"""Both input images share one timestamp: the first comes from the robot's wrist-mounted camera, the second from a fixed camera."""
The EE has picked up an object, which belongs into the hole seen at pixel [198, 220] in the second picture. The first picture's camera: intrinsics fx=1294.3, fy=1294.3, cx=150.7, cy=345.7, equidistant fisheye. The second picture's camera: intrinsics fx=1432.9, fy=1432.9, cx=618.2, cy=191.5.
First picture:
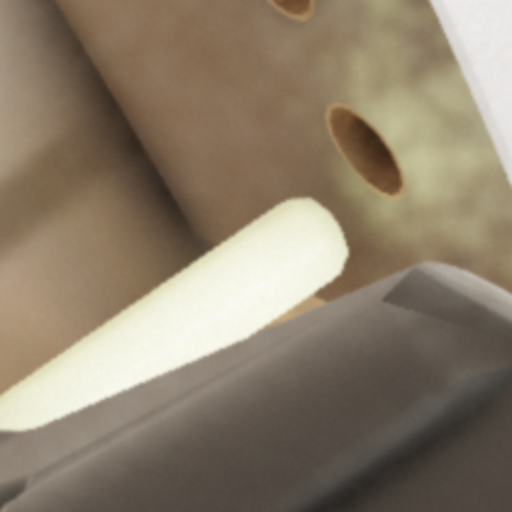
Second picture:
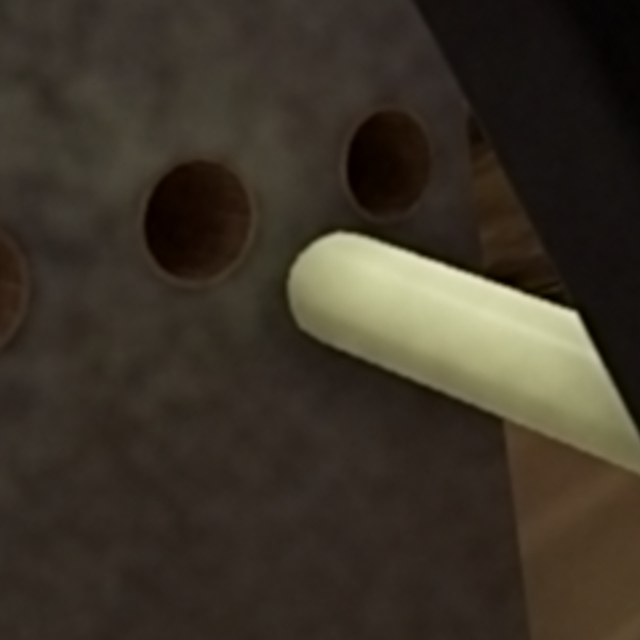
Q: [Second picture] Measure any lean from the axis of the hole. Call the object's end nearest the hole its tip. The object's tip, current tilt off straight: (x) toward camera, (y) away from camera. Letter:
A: x
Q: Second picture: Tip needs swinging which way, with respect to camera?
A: Away from the camera.
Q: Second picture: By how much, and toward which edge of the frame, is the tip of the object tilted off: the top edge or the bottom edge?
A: 6.3° toward the top edge
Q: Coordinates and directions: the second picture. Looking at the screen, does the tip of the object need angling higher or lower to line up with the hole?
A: Lower
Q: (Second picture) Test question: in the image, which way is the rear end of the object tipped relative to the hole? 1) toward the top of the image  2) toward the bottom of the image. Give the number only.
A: 2
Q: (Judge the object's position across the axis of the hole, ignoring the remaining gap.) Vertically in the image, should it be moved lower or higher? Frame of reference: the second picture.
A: Higher
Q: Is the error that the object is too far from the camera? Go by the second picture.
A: Yes
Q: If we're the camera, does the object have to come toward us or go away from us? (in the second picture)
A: toward us
